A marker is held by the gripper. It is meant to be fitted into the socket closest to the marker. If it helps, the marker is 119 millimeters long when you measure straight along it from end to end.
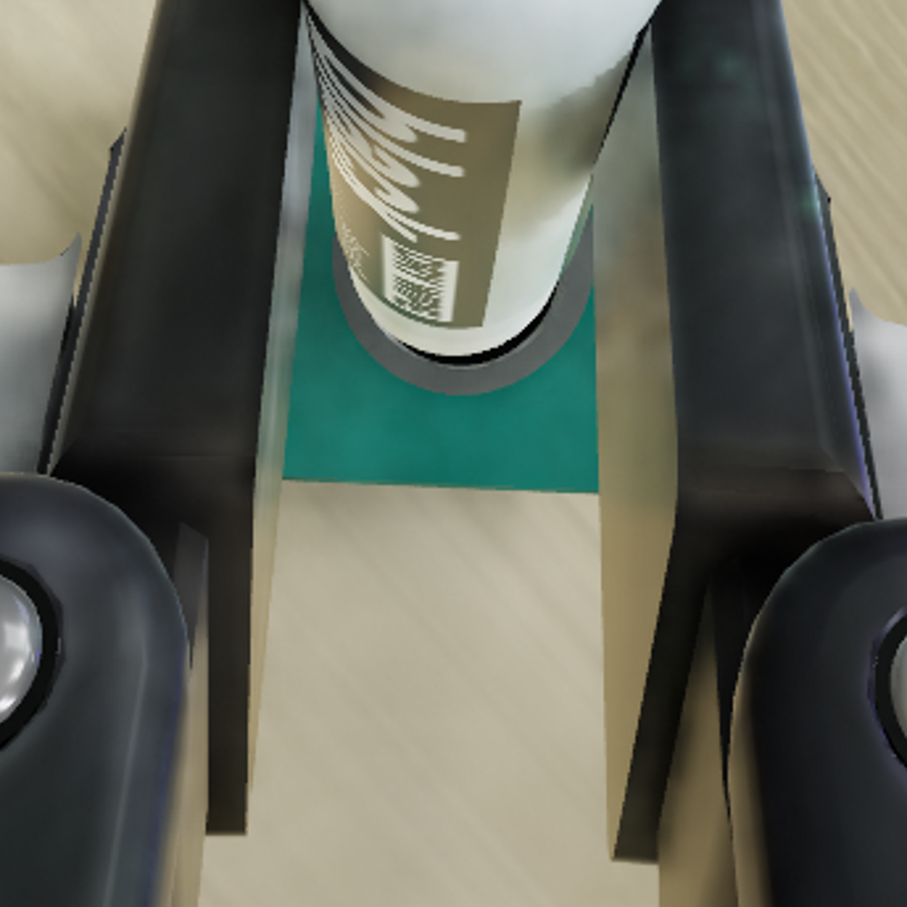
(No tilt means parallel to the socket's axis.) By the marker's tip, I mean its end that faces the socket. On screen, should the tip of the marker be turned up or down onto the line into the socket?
up
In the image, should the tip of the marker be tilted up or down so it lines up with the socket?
up
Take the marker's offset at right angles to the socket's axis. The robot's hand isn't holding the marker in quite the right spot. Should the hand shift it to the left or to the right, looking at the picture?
It should shift it to the right.
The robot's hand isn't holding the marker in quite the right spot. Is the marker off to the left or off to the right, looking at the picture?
It's off to the left.
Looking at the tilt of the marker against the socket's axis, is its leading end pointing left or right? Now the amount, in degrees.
1 degree left
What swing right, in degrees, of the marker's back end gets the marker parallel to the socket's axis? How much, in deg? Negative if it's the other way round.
-1
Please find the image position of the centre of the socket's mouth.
(464, 251)
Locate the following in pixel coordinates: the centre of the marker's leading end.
(455, 239)
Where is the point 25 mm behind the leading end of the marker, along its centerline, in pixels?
(461, 178)
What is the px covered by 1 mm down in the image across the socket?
11.3
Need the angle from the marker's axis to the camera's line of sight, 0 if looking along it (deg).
10
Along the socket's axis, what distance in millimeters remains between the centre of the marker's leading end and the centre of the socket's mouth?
Hard to tell from nearly end-on: probably 4 to 22 mm. A side view would help.
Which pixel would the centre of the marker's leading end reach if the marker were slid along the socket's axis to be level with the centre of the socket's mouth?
(455, 249)
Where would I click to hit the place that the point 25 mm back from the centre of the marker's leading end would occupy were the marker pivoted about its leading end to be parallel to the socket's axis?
(455, 221)
